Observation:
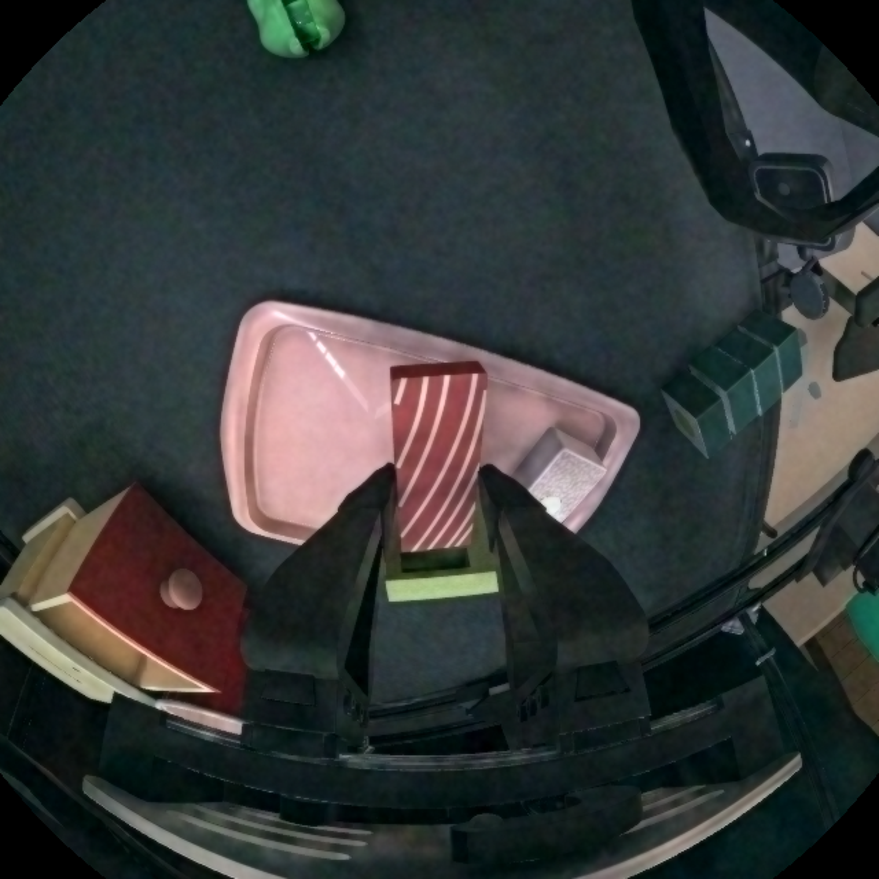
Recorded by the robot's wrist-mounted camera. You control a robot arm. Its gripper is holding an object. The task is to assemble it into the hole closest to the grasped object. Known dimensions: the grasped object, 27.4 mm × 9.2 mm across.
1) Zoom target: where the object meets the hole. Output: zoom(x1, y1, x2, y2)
zoom(310, 330, 660, 680)
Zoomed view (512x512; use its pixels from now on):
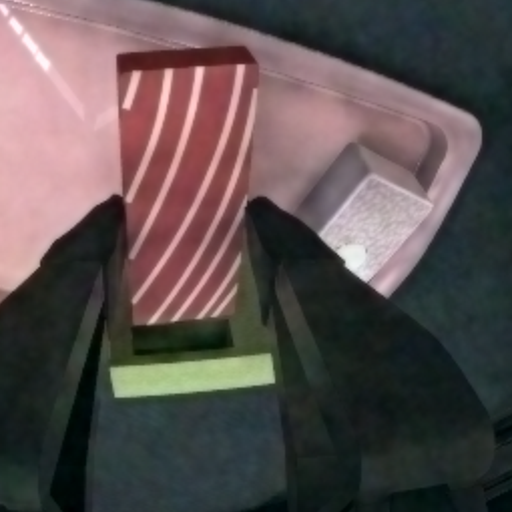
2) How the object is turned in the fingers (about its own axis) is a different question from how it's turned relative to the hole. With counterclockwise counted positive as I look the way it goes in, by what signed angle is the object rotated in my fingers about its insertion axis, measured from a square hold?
10°
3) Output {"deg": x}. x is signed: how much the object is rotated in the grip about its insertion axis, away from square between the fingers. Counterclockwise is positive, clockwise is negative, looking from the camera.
{"deg": 10}
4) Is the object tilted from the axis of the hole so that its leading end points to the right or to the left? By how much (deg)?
Left, 1°
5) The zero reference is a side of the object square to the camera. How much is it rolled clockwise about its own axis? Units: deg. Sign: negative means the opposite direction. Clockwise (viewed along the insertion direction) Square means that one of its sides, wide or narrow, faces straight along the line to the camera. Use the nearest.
-11
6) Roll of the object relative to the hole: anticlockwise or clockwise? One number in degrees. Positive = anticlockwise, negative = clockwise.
5
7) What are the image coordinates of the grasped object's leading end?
(181, 308)
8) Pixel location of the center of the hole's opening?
(181, 337)
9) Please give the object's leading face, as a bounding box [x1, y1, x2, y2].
[129, 290, 234, 327]
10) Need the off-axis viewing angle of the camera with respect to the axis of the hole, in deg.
38°
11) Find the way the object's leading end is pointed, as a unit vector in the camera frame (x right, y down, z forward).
[-0.02, 0.83, 0.56]
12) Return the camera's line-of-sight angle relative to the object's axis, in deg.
41°
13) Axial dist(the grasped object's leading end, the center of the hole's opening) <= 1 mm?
No
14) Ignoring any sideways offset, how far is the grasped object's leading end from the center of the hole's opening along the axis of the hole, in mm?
11.9 mm
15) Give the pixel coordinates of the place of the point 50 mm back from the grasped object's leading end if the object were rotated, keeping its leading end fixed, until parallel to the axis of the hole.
(179, 154)
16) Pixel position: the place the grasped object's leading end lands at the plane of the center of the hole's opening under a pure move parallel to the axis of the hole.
(181, 335)
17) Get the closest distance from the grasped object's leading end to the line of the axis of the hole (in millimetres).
0.8 mm
